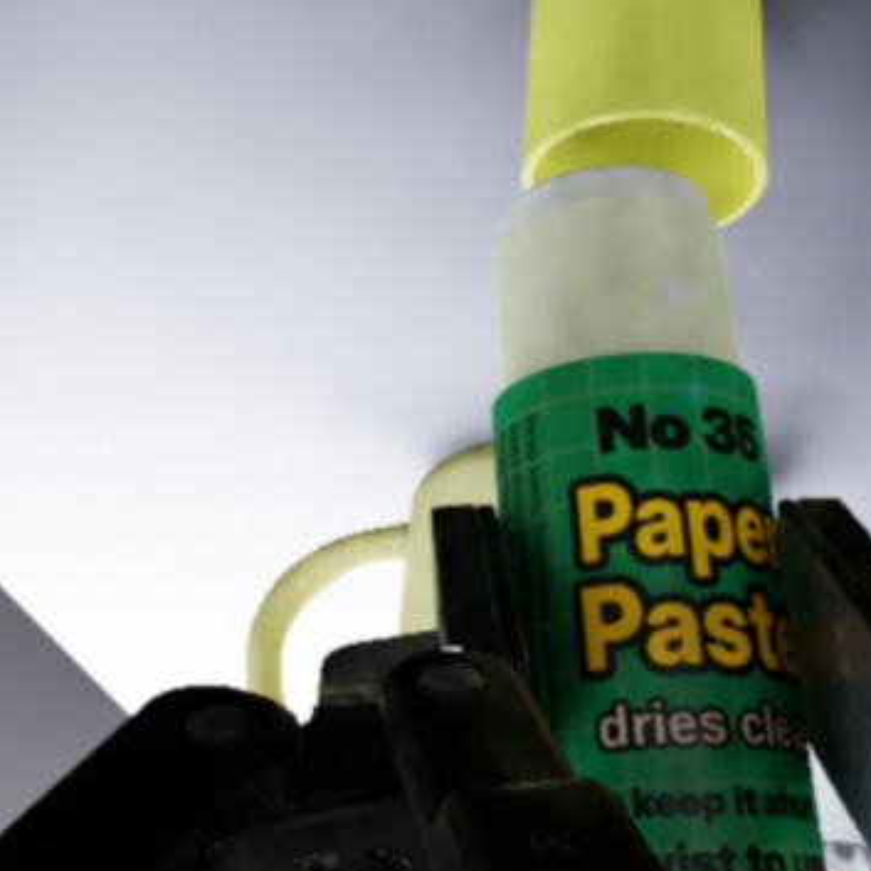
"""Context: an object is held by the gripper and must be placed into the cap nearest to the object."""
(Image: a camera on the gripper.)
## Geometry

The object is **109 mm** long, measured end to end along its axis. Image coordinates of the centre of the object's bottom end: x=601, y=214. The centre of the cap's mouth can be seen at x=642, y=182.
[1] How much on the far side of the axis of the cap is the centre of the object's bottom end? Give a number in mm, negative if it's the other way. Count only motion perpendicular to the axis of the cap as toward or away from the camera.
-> -7
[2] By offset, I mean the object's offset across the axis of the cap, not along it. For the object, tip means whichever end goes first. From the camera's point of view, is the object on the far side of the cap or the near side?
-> The near side
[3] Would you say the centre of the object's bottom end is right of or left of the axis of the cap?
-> left
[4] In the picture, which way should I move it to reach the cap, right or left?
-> right
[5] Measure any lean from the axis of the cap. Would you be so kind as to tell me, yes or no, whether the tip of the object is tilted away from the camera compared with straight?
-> No
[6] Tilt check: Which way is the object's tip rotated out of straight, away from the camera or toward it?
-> The tip is rotated 4° toward the camera.
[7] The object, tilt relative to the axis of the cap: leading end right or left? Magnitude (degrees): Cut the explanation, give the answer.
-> left, 6 deg
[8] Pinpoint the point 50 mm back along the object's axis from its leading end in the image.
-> x=645, y=622
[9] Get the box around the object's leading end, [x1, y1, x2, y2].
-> [498, 161, 706, 260]
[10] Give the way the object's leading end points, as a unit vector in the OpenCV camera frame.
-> [-0.02, -0.92, 0.40]
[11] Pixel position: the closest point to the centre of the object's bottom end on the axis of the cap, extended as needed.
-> x=642, y=243
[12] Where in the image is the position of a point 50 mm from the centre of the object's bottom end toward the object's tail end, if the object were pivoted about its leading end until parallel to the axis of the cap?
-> x=593, y=615
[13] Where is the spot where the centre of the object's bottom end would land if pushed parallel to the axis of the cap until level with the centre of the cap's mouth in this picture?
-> x=603, y=152
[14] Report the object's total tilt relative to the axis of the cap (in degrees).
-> 7 deg
